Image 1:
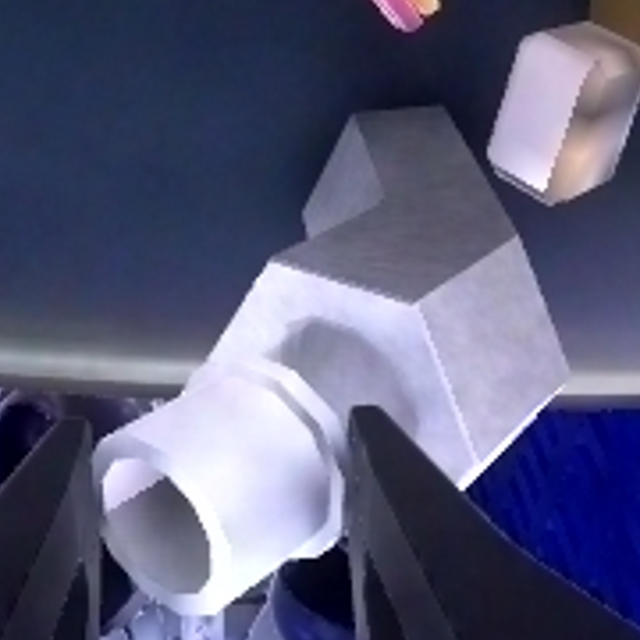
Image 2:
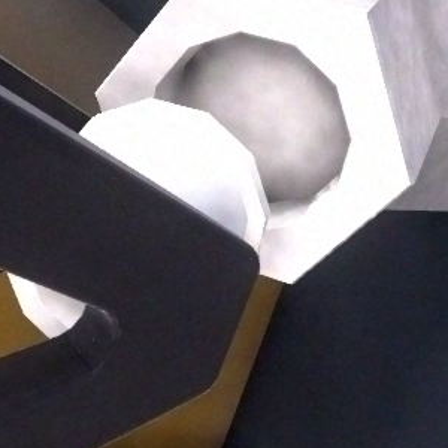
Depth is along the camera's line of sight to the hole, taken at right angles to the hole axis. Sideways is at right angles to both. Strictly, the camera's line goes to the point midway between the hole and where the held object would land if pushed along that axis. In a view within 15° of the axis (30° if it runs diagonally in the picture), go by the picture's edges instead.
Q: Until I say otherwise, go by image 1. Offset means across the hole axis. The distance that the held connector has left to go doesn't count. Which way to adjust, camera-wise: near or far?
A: Far.
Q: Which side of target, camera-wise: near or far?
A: Near.
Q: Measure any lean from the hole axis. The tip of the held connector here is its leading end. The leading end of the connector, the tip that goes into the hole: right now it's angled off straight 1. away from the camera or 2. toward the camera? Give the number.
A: 2
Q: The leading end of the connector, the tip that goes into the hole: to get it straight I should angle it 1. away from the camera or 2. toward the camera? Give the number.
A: 1
